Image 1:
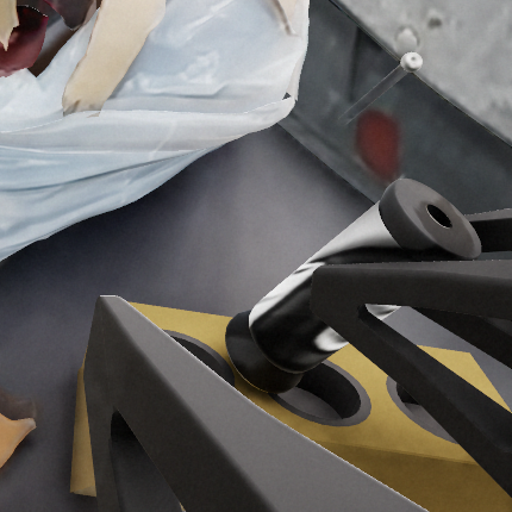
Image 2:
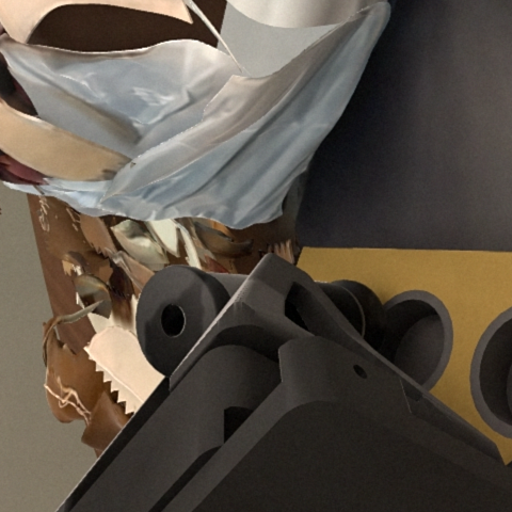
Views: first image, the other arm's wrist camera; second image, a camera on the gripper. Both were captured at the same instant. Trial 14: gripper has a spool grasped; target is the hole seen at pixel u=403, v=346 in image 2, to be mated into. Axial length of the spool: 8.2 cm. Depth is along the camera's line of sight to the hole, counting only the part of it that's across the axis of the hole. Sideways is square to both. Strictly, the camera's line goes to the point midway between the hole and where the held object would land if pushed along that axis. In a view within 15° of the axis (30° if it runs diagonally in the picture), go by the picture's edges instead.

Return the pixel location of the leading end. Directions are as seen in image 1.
(257, 356)

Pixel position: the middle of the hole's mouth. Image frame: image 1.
(310, 385)

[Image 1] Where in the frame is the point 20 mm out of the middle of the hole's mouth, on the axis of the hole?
(331, 339)

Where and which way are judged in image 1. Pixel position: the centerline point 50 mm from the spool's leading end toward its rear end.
(360, 278)

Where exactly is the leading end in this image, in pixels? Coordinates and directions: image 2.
(351, 324)

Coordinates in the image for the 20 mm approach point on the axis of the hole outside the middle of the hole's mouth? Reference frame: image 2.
(361, 324)

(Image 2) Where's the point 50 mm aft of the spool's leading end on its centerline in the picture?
(256, 322)

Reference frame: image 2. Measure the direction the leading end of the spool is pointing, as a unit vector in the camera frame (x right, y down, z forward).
[0.58, 0.14, 0.80]

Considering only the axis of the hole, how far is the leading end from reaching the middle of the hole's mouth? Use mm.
6 mm

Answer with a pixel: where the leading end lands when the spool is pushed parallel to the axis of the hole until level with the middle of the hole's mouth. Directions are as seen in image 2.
(363, 330)

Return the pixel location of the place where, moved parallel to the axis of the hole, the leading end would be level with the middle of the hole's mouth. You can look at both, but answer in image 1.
(252, 370)

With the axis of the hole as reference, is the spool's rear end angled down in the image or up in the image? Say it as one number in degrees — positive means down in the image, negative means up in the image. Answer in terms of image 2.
13

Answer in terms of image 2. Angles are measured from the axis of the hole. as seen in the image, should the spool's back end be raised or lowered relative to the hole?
it should be raised.

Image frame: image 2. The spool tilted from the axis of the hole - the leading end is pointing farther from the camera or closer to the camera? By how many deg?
farther, 20°

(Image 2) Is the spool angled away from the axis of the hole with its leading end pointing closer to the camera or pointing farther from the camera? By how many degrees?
farther, 20°

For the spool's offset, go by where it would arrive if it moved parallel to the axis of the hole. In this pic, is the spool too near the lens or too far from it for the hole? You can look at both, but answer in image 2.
Too far

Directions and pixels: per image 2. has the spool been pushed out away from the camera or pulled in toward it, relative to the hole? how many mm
pushed out away from the camera, 19 mm

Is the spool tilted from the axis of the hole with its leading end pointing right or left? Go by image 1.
left
